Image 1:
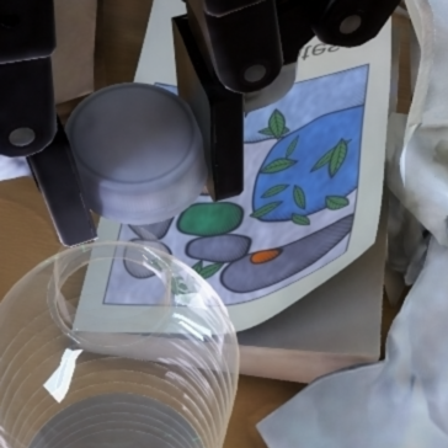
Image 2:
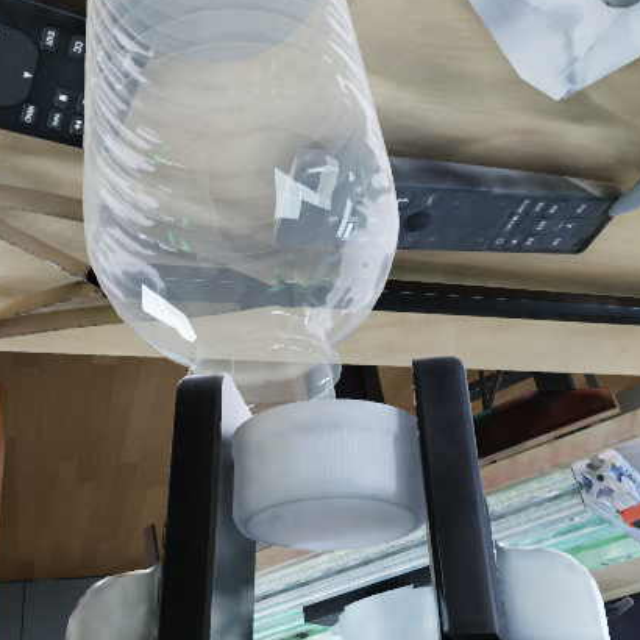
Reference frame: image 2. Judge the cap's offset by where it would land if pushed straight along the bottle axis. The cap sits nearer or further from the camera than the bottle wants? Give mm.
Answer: Nearer, 17 mm.

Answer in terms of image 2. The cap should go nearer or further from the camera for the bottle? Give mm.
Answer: Further, 17 mm.

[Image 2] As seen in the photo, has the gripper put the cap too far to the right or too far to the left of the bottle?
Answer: It has put it too far to the right.

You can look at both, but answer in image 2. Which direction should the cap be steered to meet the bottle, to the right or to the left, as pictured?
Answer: It should be steered to the left.

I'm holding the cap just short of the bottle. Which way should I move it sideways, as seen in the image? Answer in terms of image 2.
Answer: Left.

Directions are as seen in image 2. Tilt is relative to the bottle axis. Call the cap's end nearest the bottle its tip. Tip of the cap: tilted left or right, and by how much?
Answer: Right by 7°

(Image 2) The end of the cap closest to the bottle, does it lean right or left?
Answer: It leans right.

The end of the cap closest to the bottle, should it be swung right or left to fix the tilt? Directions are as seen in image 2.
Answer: It should be swung left.
